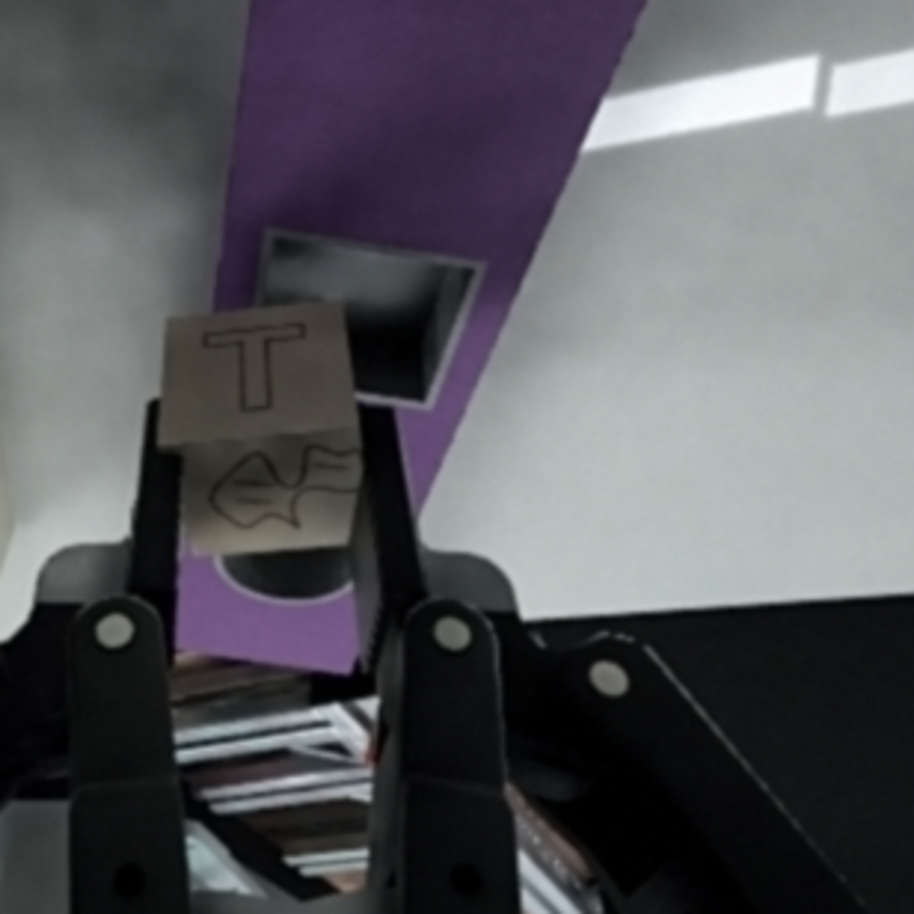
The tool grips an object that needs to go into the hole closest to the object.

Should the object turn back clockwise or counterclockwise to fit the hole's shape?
clockwise

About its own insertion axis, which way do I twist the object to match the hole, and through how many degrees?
Clockwise, through 15 degrees.

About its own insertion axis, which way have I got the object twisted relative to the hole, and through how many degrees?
Counterclockwise, through 15 degrees.

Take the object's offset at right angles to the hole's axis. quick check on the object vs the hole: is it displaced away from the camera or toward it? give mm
away from the camera, 2.0 mm

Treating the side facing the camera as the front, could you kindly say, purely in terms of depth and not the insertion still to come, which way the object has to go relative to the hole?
Toward the front

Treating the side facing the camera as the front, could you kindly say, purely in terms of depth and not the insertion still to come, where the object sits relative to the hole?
Behind it

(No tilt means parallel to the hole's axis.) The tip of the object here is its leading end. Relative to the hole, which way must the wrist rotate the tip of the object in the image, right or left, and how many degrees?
Right, 6 degrees

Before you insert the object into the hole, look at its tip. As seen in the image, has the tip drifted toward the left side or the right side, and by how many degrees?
The left side, 6 degrees

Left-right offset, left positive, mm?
16.0 mm
